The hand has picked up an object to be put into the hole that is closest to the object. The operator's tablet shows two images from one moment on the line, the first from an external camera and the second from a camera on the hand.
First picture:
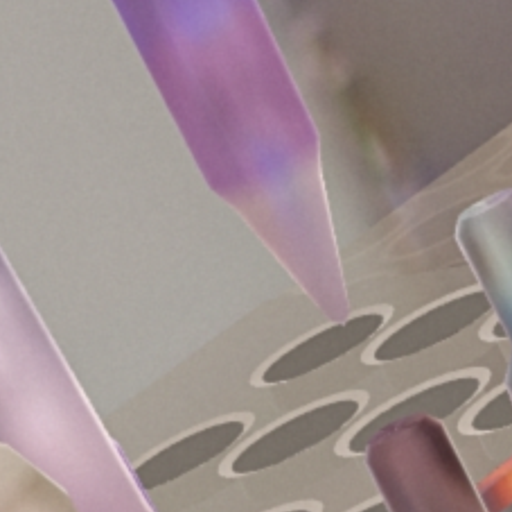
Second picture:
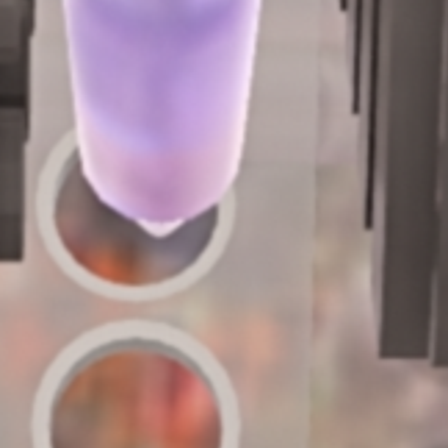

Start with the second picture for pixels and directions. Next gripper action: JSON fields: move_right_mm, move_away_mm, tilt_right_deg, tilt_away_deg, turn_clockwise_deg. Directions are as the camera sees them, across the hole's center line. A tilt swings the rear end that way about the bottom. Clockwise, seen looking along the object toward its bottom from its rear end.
{"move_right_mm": -1.6, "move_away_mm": 2.0, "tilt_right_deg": -1, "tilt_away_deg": 1, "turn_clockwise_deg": 0}
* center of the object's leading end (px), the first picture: (344, 325)
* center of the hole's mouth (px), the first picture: (321, 345)
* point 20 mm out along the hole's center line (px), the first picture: (213, 140)
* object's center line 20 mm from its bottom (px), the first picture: (242, 117)
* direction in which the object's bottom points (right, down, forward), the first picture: [0.45, 0.86, 0.23]
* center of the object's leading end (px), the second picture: (159, 226)
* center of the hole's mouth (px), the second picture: (135, 202)
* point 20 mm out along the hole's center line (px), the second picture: (131, 87)
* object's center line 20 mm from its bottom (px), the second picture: (160, 120)
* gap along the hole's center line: 0.7 mm
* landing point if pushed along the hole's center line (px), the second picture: (159, 230)
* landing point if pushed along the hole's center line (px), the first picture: (348, 332)
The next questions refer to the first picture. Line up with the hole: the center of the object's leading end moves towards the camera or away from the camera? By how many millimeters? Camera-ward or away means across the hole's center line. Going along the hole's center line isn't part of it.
0.6 mm away
